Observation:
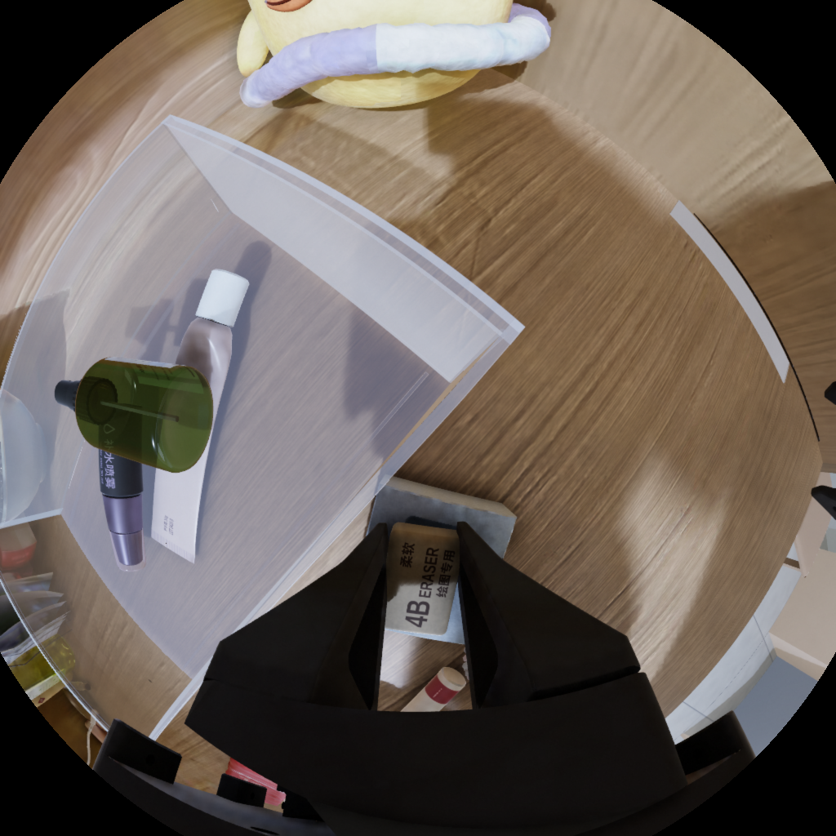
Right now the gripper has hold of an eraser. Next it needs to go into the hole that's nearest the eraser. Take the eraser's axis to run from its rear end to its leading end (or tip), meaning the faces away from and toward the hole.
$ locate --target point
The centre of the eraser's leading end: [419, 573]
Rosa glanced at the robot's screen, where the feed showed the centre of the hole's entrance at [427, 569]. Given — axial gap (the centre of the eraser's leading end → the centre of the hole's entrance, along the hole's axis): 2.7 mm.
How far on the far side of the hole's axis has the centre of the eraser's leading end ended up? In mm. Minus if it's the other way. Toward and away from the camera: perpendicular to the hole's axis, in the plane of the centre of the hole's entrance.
0.0
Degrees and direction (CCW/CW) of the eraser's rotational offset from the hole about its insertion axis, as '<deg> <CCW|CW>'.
6 CCW
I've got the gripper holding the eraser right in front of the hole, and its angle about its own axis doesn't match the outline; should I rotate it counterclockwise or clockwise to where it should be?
Rotate it 6° clockwise.
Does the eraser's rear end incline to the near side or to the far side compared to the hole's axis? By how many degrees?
3° to the near side
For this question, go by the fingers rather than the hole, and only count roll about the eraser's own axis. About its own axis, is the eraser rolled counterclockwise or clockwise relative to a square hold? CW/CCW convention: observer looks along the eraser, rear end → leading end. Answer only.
clockwise
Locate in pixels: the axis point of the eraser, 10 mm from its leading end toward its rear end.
[419, 583]
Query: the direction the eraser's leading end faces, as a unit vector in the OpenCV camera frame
[0.01, 0.07, 1.00]
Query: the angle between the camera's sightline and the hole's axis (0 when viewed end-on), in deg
25
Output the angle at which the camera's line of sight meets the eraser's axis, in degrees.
23
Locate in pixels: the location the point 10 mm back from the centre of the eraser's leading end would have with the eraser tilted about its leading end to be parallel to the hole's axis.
[420, 585]
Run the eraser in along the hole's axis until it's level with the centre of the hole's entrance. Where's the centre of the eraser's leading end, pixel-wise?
[419, 570]
